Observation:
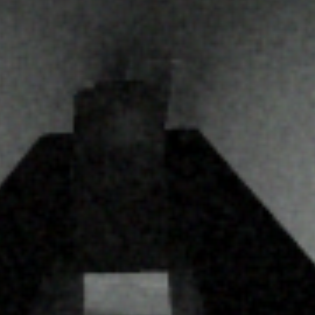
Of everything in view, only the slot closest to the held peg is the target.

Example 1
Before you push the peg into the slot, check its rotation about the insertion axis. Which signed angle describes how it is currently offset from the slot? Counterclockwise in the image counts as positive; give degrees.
+9°
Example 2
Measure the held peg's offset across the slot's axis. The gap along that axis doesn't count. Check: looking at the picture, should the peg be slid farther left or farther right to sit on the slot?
Farther right
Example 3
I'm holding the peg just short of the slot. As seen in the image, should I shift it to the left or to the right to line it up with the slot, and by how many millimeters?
To the right, 3.9 mm
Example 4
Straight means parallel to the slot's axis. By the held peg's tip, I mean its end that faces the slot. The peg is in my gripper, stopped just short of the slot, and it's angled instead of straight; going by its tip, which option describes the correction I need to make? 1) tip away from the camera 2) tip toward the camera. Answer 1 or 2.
2
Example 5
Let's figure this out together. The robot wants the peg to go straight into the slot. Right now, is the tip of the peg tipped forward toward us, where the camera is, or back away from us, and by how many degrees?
Back away from us, 6 degrees.
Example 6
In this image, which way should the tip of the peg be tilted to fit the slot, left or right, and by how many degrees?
Left, 3 degrees
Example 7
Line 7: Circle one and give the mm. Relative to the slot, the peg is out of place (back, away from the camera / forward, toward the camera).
Back, away from the camera, 1.5 mm
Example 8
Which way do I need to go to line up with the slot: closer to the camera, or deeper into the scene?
Closer to the camera.
